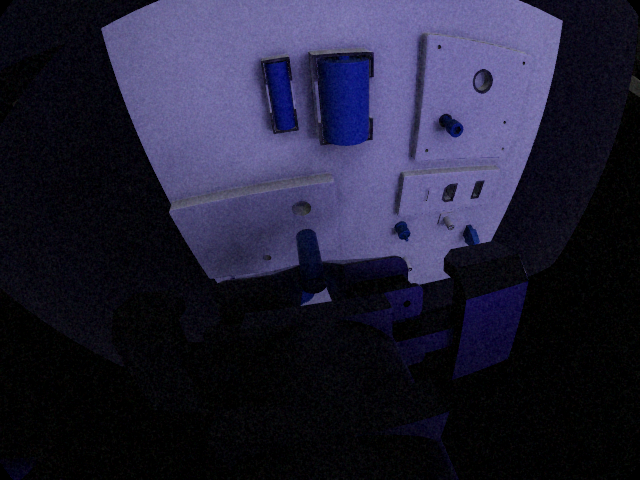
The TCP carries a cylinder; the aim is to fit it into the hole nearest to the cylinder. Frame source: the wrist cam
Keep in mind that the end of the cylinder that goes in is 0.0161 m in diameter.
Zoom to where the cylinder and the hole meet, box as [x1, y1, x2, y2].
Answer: [250, 180, 390, 320]
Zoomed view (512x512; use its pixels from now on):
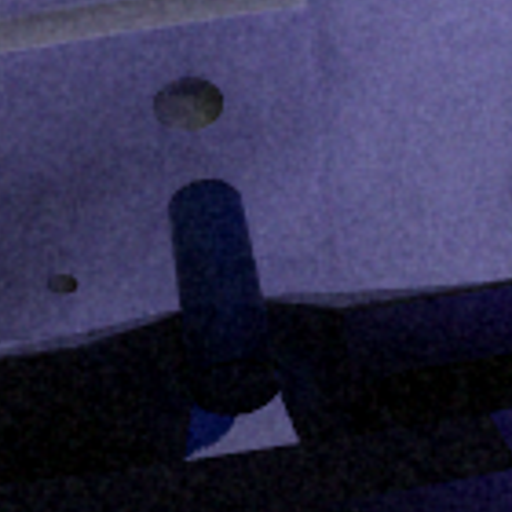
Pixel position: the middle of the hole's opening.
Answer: (188, 105)
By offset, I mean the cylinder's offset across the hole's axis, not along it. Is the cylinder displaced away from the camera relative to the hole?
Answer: No
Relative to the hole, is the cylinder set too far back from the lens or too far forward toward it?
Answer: Too far forward toward the lens, 2.3 mm.
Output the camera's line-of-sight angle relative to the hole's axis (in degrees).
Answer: 40
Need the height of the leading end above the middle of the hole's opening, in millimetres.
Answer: 36.3
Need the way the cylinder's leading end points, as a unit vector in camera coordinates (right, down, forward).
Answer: [-0.14, -0.66, 0.73]
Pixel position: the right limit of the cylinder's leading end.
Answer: (242, 201)
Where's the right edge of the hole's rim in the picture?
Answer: (223, 100)
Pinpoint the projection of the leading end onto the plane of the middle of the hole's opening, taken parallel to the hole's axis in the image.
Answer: (190, 98)
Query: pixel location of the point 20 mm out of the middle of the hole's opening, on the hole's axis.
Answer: (195, 162)
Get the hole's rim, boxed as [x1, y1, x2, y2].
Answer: [153, 78, 223, 131]
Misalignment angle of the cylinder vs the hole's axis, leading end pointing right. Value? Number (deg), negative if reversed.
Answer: -1
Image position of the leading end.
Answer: (205, 207)
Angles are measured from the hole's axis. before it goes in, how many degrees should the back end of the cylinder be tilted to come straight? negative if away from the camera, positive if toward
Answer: -5°
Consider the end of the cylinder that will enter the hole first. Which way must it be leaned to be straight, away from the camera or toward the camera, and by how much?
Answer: Toward the camera, 5°
